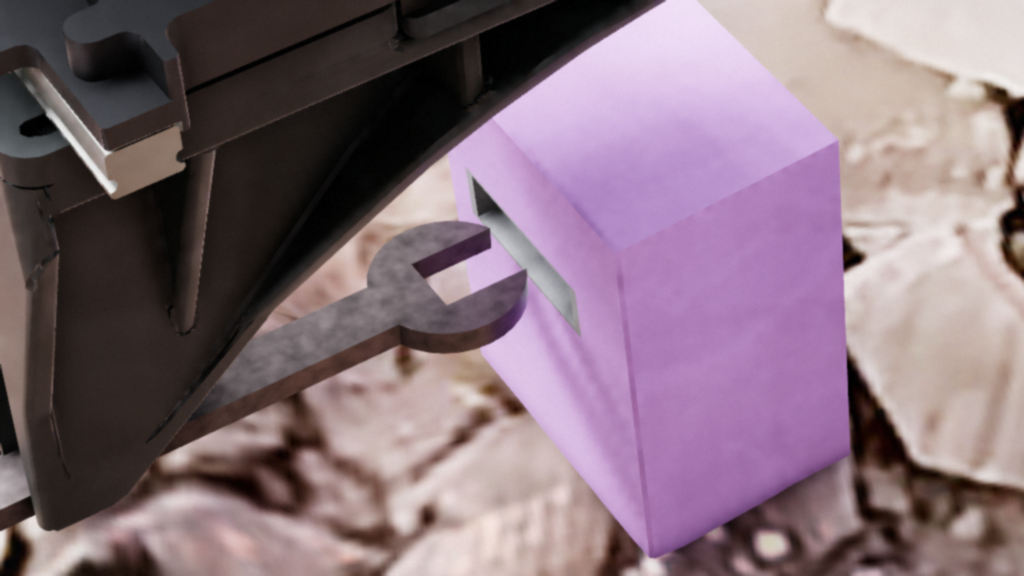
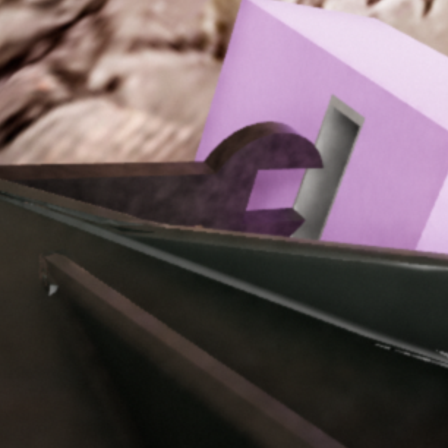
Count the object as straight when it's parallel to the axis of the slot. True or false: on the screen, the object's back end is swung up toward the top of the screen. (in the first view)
True
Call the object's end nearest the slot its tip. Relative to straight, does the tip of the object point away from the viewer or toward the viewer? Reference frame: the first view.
away
